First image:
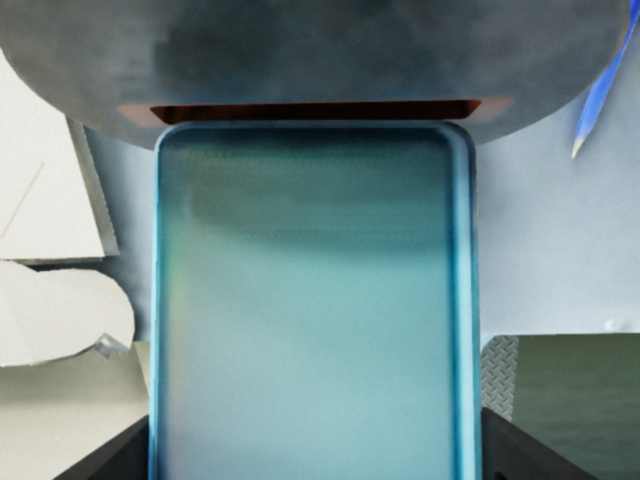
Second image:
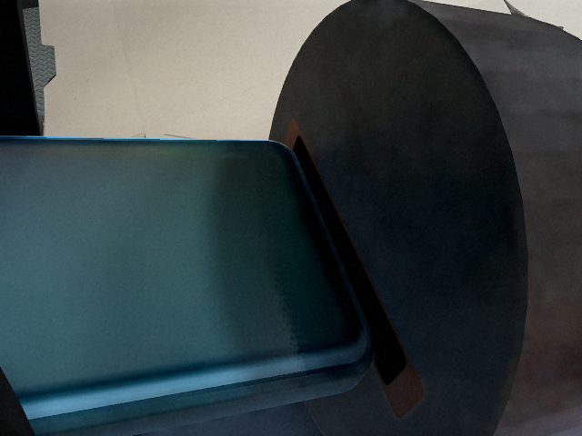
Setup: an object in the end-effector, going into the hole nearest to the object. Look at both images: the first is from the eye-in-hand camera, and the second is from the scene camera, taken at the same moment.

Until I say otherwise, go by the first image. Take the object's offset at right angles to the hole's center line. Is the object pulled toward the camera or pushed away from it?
pushed
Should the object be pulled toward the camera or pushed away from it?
pulled
